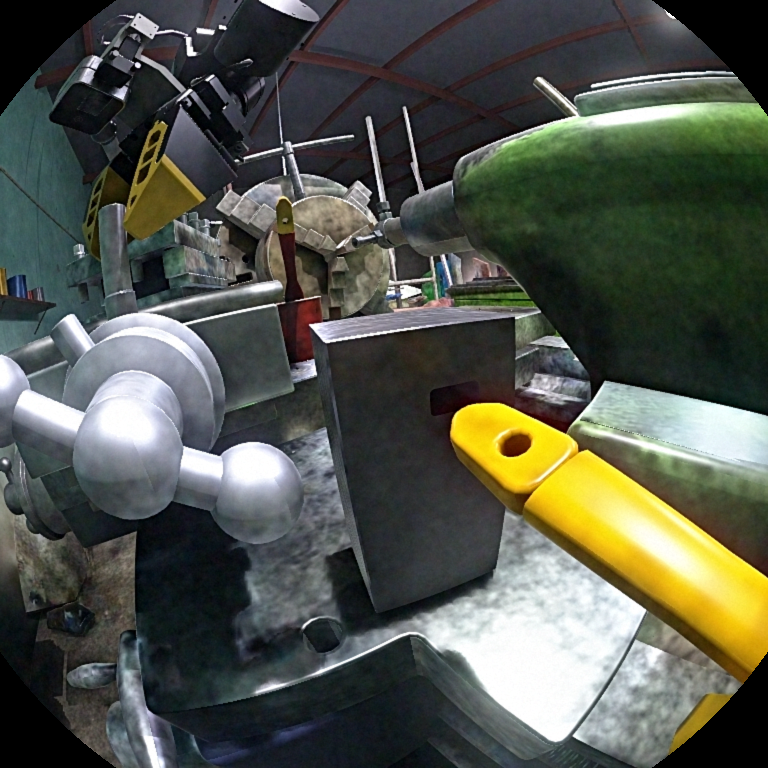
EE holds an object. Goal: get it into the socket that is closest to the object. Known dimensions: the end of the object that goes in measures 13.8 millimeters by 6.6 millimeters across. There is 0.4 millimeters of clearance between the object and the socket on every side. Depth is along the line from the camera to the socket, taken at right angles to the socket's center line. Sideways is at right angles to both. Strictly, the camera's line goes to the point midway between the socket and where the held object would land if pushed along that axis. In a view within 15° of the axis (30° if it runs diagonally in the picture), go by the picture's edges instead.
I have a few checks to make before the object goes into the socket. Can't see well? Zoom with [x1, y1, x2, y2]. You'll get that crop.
[300, 220, 760, 680]
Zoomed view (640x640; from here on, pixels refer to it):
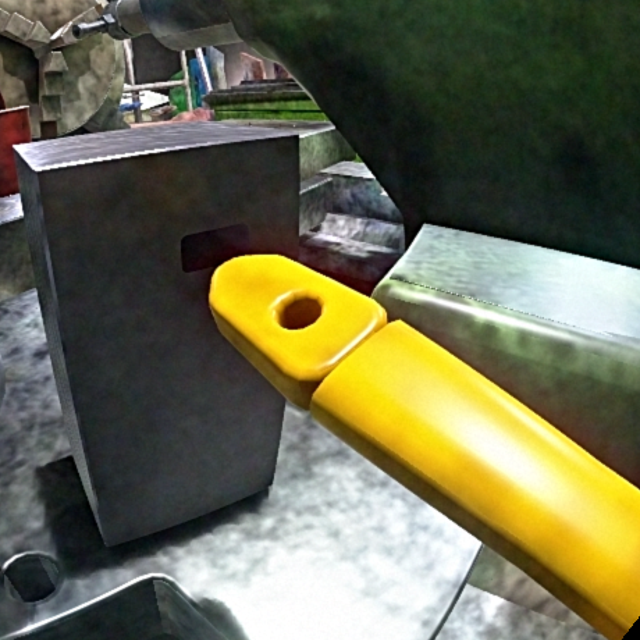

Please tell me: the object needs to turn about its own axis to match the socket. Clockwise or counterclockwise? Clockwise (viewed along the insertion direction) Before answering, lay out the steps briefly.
Across its leading end, its midline runs from [211, 288] to [244, 267]
Matched to the socket, that would run from [210, 282] to [245, 273]
So it's rolled about 19° counterclockwise
So: Clockwise

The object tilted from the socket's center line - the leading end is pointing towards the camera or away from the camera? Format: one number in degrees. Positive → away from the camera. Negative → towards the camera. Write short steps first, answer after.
If it were straight, the object would be seen about 39° from end-on
It's seen about 39° from end-on
Its rear end leans 39 - 39 = 0°
So: 0

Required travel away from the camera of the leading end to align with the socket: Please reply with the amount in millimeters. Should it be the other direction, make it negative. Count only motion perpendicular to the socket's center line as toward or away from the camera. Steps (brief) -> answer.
Leading end at [228, 277], socket at [216, 247]
Gap along the axis ≈ 16.6 mm
Pushed straight in, it lands at [180, 244]
Its miss has a component of 31.8 px towards the camera
Scale that way ≈ 4.58 px/mm
Offset = 31.8 / 4.58 = 6.9 mm
So: 6.9
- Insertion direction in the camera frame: [-0.30, -0.26, 0.92]
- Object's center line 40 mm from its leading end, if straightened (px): [452, 439]
